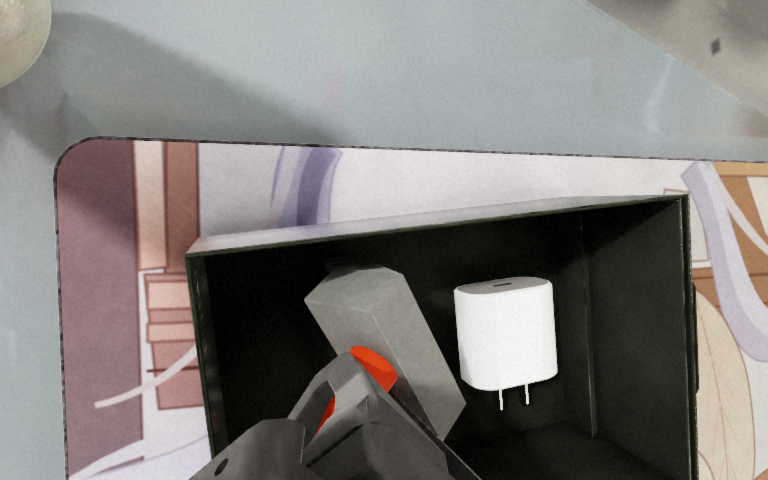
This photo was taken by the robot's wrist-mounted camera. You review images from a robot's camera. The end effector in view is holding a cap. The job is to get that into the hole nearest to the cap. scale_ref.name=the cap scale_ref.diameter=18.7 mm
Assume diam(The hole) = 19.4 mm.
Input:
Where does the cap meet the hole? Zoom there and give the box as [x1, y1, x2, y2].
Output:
[320, 310, 420, 410]
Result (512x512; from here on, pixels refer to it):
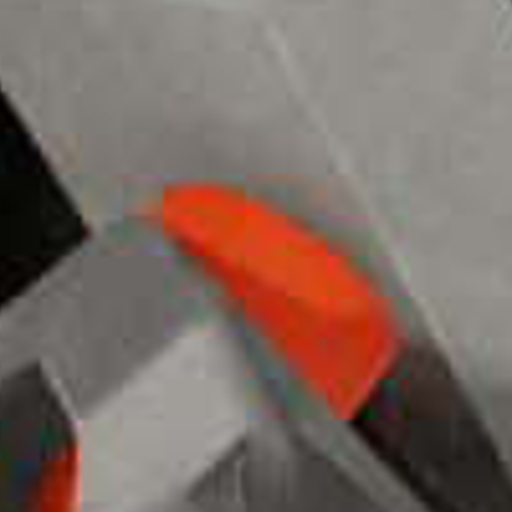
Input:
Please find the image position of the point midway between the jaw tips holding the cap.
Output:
(178, 376)
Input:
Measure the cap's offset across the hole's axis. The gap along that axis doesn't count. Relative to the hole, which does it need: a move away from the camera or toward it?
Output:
away
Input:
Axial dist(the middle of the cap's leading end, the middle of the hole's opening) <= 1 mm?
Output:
yes
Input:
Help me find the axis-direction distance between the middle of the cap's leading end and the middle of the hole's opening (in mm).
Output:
0.7 mm
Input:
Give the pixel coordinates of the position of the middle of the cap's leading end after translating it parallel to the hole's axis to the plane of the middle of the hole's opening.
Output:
(280, 272)
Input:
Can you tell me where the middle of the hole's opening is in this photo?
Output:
(271, 286)
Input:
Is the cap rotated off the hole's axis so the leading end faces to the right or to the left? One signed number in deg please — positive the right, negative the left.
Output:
-4
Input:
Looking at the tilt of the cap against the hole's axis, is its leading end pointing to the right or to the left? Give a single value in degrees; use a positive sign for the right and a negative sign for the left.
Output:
-4
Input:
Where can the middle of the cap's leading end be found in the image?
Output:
(274, 280)
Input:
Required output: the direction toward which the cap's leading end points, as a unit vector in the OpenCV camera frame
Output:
[0.52, -0.64, 0.57]
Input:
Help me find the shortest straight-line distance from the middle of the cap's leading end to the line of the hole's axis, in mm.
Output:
2.7 mm
